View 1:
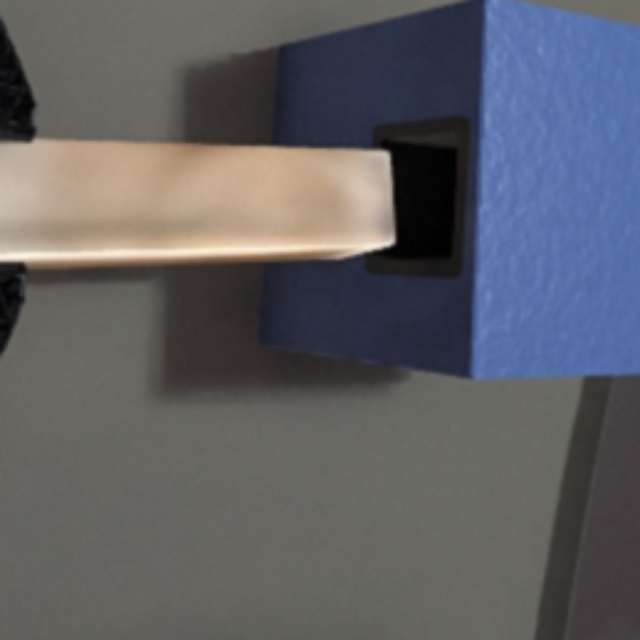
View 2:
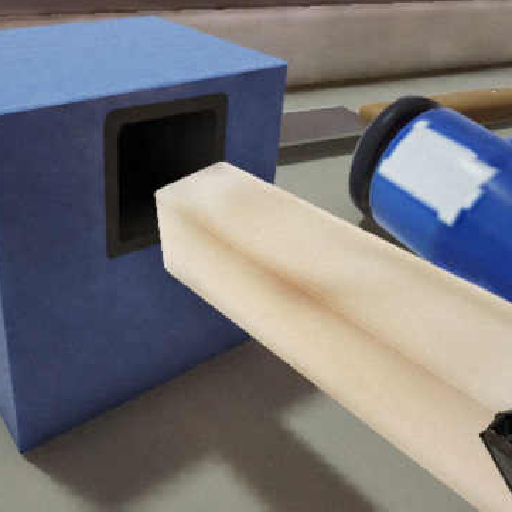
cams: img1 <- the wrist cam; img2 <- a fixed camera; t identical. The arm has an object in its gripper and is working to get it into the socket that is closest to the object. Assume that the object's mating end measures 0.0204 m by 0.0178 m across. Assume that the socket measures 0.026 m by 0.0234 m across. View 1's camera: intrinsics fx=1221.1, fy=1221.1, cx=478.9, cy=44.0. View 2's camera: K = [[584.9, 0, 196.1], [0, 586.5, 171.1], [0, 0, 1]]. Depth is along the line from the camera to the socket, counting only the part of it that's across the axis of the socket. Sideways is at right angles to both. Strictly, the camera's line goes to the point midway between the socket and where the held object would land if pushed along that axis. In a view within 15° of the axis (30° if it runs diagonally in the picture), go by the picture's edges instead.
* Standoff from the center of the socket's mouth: 6.3 mm

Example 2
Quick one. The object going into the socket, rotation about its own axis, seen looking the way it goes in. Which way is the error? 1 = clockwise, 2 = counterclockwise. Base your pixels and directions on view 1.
2

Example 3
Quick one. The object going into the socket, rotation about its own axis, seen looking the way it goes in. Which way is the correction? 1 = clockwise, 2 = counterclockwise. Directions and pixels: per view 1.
1
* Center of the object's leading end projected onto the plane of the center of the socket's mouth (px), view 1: (395, 207)

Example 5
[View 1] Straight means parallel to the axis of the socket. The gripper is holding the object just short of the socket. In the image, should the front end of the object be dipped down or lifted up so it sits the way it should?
down

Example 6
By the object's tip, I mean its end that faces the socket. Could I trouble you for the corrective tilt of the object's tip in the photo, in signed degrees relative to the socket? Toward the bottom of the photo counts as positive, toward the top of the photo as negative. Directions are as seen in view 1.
+3°
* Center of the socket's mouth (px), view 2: (168, 174)
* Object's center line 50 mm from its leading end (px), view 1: (109, 204)
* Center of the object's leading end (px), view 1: (367, 205)
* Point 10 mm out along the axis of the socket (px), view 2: (197, 194)

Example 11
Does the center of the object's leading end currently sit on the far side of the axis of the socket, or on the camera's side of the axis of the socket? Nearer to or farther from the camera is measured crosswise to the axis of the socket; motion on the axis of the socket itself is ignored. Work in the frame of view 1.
Far side
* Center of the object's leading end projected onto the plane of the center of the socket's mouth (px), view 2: (175, 200)
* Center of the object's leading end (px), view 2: (192, 213)
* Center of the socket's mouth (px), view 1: (414, 197)
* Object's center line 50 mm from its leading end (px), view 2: (408, 356)
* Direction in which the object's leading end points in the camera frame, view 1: [0.79, 0.08, 0.61]
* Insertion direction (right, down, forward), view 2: [-0.59, -0.37, 0.72]
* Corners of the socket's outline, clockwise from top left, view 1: (379, 139), (458, 131), (453, 261), (373, 259)
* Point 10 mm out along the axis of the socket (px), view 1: (370, 193)
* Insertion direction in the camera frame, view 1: [0.79, 0.14, 0.60]
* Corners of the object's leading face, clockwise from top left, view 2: (152, 189), (222, 155), (226, 232), (162, 270)
